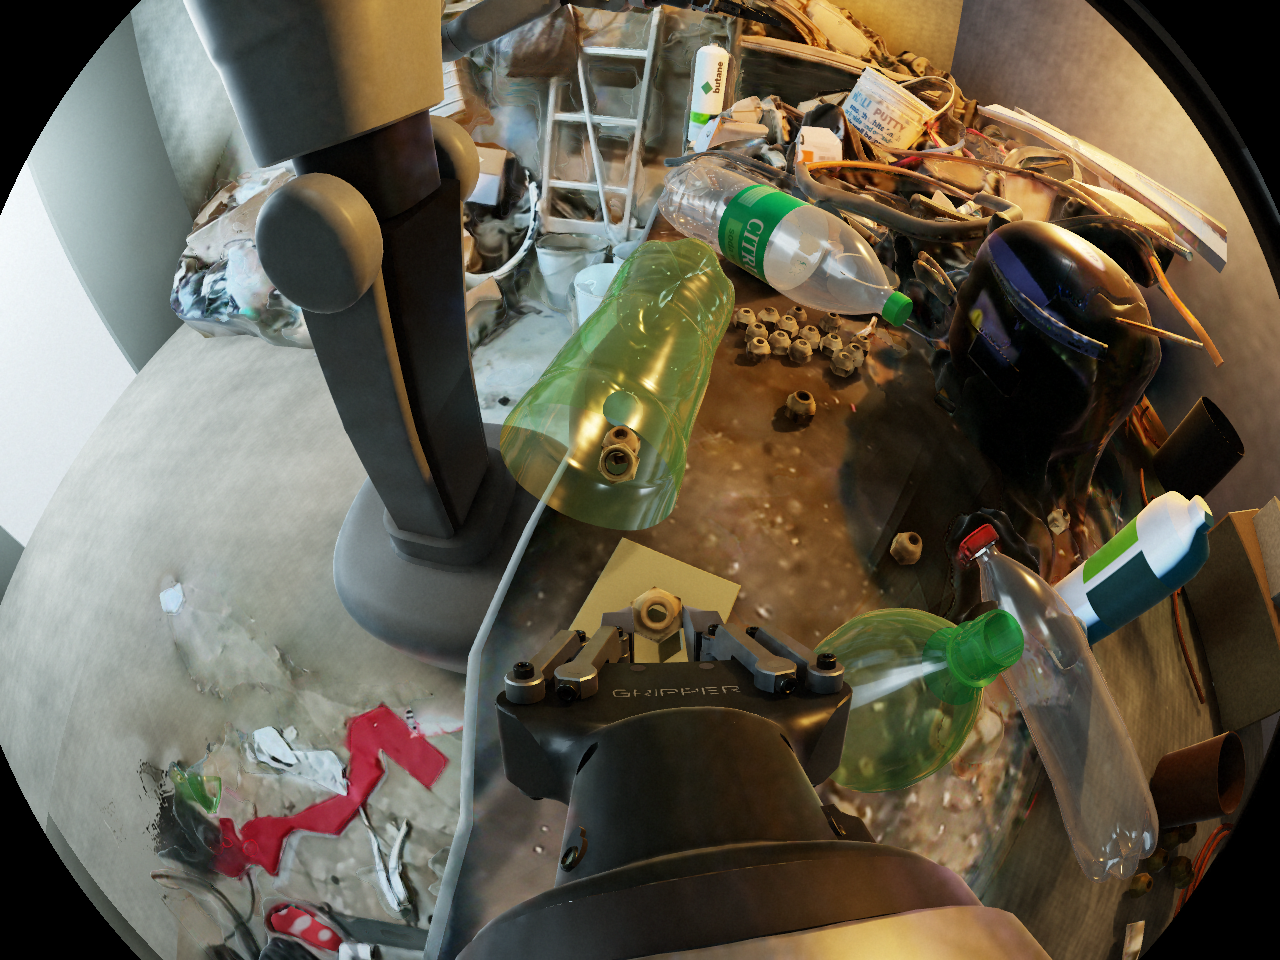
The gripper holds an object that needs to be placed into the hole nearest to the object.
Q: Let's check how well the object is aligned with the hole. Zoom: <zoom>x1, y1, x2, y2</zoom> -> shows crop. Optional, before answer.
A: <zoom>590, 570, 720, 700</zoom>
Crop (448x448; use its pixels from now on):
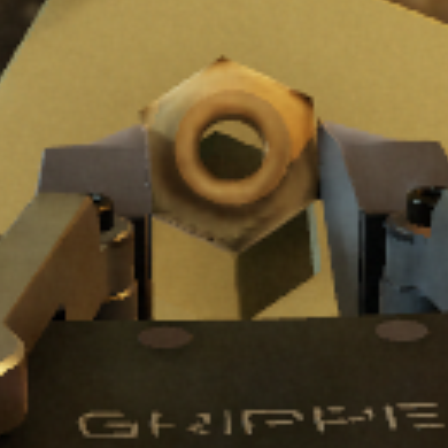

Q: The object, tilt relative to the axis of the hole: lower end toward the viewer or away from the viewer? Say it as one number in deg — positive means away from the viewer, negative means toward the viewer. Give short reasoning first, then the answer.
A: Lower end at (227, 161)
10 mm back along its center line: (230, 154)
If it were straight, that would be at (229, 136)
The difference has a component of 16.4 px toward the viewer
At about 6.66 px/mm, that's 16.4 / 6.66 = 2.5 mm
Its top leans asin(2.5 / 10) = 14° that way, so its lower end points away from the viewer
So: +14

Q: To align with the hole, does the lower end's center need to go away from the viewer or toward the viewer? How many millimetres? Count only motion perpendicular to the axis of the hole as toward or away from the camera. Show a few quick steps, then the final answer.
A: Lower end at (227, 161), hole at (224, 228)
Gap along the axis ≈ 23.6 mm
Pushed straight in, it lands at (222, 214)
Its miss has a component of 14.3 px away from the viewer
Scale that way ≈ 5.96 px/mm
Offset = 14.3 / 5.96 = 2.4 mm
So: 2.4 mm toward
